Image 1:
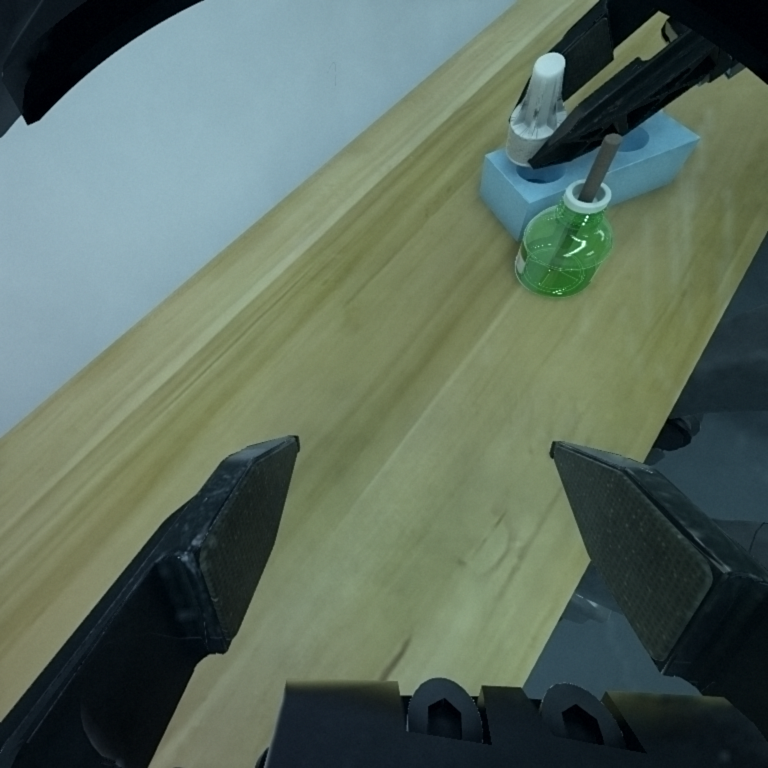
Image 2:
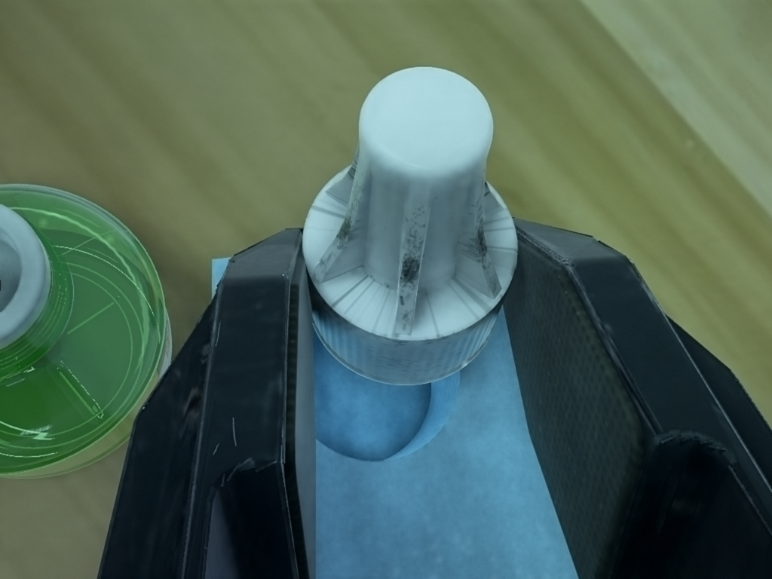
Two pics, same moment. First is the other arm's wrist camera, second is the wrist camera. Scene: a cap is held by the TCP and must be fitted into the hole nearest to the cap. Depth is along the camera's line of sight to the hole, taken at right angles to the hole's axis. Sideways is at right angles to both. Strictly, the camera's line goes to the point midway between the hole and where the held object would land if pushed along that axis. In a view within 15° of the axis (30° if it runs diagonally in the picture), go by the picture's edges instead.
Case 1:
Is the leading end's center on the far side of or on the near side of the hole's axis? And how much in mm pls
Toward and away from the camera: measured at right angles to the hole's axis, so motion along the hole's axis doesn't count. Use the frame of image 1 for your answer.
Near side, 3.2 mm
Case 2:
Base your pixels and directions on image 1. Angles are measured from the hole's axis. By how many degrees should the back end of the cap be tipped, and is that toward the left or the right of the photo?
2°, toward the right.
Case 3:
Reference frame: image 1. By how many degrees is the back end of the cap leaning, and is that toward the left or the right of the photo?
2°, toward the left.
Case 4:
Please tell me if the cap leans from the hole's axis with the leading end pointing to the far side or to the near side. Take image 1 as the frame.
Far side
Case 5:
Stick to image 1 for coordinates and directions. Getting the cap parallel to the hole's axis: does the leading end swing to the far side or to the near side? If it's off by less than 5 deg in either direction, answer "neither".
Near side
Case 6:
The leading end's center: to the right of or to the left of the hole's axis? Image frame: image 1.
Left
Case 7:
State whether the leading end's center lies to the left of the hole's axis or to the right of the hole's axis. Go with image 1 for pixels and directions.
Left
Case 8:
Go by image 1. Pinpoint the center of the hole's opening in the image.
(541, 167)
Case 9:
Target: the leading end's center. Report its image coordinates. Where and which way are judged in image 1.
(531, 145)
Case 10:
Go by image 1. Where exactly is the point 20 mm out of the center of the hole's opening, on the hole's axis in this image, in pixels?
(552, 131)
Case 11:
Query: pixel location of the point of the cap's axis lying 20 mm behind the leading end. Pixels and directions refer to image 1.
(539, 111)
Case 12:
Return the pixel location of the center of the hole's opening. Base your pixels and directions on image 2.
(374, 369)
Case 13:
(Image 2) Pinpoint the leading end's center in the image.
(403, 294)
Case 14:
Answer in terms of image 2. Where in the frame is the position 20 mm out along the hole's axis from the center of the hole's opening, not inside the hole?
(404, 345)
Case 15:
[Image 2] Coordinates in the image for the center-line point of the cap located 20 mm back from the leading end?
(412, 228)
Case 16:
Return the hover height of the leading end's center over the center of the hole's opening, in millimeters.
13.8 mm
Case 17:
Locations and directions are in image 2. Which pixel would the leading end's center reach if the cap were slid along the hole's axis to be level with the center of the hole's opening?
(383, 315)
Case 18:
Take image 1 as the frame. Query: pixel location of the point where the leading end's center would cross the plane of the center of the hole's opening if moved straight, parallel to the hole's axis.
(525, 169)
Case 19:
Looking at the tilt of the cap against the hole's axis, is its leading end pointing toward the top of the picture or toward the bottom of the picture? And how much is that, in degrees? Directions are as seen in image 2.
Down, 9 deg
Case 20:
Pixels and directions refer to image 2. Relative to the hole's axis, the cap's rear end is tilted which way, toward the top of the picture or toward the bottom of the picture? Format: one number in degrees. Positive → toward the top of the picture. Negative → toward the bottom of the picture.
9
